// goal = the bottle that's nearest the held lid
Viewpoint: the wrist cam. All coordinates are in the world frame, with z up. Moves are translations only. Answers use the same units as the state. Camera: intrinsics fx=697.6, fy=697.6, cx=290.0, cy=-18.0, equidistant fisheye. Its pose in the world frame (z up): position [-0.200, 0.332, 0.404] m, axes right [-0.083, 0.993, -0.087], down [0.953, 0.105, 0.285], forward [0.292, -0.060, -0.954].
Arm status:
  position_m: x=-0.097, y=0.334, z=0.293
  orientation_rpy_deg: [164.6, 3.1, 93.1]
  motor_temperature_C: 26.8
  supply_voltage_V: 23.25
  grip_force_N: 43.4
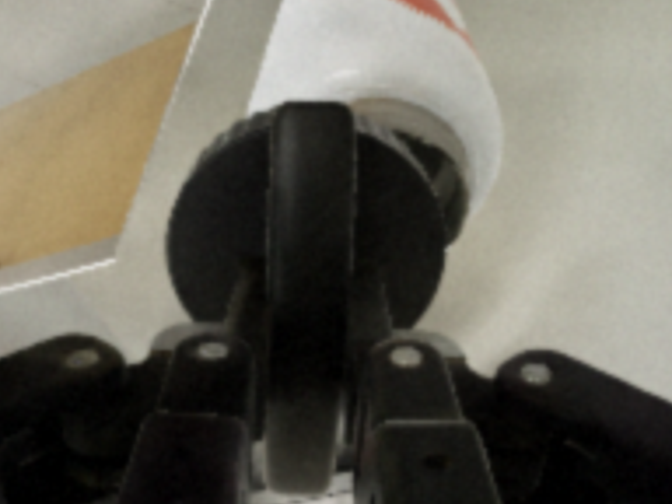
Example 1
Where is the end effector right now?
x=-0.097, y=0.334, z=0.293
